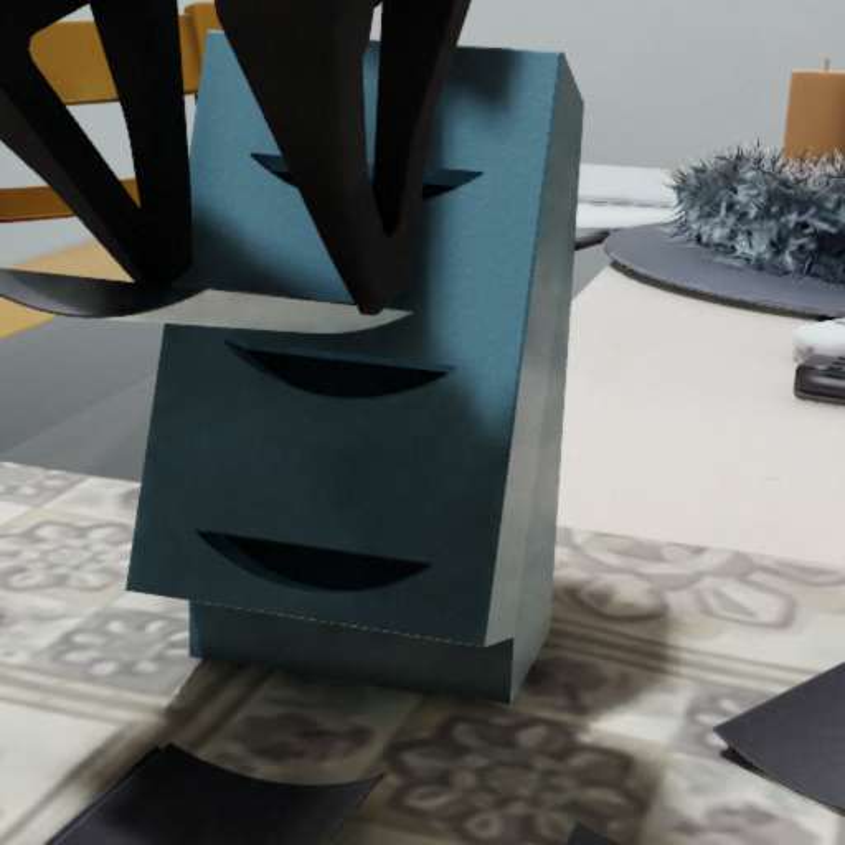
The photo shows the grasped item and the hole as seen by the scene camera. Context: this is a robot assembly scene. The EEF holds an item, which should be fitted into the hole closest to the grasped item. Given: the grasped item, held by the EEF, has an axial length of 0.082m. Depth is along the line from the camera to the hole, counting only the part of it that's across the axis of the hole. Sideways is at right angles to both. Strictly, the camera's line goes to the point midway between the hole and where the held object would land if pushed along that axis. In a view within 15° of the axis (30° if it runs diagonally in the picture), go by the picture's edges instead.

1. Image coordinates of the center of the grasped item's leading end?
(305, 316)

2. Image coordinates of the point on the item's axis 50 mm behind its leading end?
(178, 304)

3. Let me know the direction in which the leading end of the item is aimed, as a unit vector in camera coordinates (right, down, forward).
[0.39, -0.02, 0.92]

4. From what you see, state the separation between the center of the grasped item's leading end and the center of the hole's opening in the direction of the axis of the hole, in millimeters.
5.6 mm

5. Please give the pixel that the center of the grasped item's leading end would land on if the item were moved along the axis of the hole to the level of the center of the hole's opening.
(312, 320)

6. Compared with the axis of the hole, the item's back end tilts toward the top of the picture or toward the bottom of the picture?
Down

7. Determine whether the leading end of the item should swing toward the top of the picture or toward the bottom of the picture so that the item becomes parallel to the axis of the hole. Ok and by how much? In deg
Down, 10 degrees

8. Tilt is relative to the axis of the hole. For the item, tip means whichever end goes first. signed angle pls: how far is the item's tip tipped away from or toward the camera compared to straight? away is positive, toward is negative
-7°

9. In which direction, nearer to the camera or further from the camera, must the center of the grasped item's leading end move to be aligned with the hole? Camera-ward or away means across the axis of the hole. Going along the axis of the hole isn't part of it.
Nearer

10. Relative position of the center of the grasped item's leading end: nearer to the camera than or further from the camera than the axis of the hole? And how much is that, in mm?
Further, 9.8 mm
